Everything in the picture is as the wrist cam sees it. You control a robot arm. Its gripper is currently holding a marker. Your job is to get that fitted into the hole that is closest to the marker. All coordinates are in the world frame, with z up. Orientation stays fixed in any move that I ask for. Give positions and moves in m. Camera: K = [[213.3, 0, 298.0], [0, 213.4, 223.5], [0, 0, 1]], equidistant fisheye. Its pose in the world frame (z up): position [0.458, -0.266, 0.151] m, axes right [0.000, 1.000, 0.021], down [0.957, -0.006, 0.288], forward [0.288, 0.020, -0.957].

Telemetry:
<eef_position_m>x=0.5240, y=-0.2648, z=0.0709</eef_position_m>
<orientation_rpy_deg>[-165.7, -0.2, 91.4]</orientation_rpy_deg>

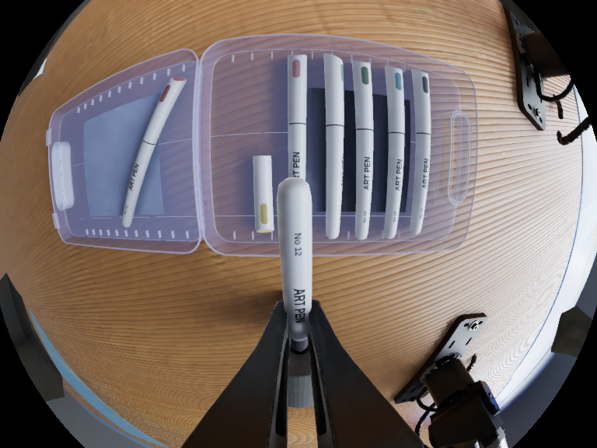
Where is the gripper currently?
x=0.5240, y=-0.2648, z=0.0709

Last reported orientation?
[-165.7, -0.2, 91.4]

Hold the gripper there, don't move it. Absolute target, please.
x=0.5240, y=-0.2648, z=0.0709

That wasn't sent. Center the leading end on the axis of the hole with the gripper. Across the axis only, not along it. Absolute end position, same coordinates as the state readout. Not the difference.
x=0.5240, y=-0.2649, z=0.0674
